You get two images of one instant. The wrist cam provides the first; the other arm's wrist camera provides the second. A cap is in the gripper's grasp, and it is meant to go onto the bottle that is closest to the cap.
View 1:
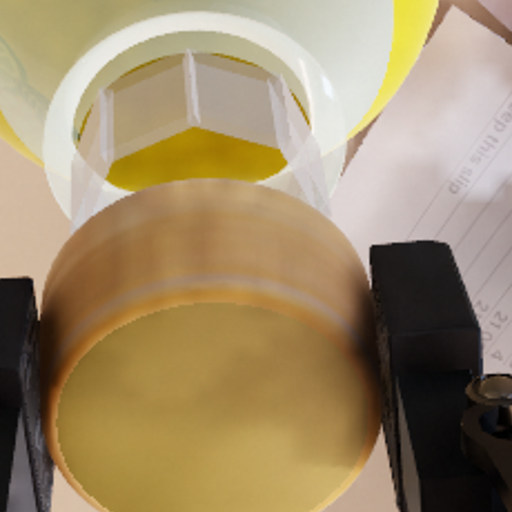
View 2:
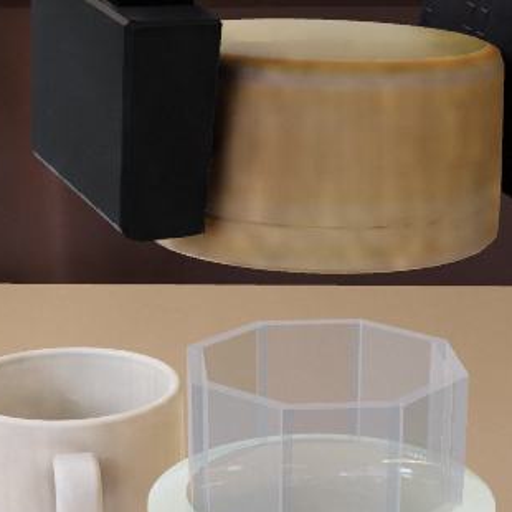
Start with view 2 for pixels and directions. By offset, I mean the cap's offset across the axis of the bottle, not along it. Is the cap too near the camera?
No

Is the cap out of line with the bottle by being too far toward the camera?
No

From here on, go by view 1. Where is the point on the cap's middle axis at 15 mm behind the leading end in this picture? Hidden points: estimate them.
(211, 416)

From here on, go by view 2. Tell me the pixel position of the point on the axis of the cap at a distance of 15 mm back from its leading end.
(323, 53)

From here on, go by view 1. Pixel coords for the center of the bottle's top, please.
(200, 224)

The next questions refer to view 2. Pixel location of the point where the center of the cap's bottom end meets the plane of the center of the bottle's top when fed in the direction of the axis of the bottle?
(315, 353)

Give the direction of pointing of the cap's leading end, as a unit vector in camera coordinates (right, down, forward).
[-0.03, 0.94, 0.34]

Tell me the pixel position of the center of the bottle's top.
(324, 359)

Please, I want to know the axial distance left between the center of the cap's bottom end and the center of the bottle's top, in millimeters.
11.7 mm

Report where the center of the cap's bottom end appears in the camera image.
(317, 226)

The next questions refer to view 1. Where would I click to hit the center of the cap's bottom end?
(205, 312)

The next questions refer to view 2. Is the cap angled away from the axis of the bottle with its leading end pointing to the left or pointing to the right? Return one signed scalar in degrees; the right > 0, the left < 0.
-1

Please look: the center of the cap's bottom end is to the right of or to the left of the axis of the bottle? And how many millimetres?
left, 0.9 mm

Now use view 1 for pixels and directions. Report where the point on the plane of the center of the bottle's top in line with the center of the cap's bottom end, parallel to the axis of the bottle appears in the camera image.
(200, 240)

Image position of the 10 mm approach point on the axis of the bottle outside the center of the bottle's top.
(204, 285)

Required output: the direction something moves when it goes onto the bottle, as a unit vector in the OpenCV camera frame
[0.00, -0.57, 0.82]
